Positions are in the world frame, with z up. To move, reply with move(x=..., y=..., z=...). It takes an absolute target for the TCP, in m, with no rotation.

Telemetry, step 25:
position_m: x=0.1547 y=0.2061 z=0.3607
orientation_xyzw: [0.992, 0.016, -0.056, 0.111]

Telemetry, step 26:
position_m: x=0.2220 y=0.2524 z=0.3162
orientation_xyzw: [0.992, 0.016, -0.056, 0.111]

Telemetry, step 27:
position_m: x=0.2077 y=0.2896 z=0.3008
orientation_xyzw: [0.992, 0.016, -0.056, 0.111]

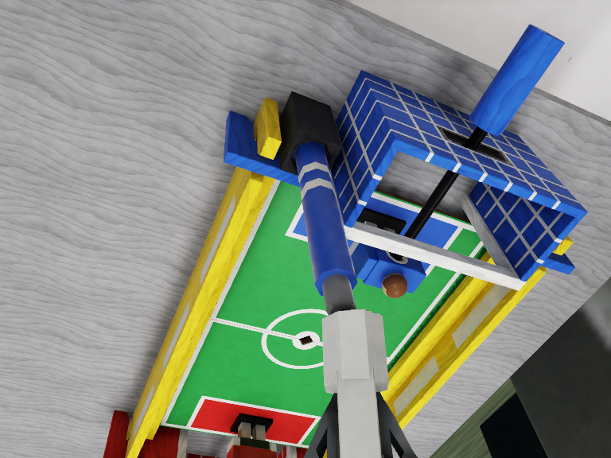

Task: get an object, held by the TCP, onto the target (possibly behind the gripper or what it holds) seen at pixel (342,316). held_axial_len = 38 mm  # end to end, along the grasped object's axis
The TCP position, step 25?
x=0.1547 y=0.2061 z=0.3607

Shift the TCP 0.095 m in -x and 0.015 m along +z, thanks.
move(x=0.1127, y=0.2896, z=0.3158)

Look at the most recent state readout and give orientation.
[0.992, 0.016, -0.056, 0.111]
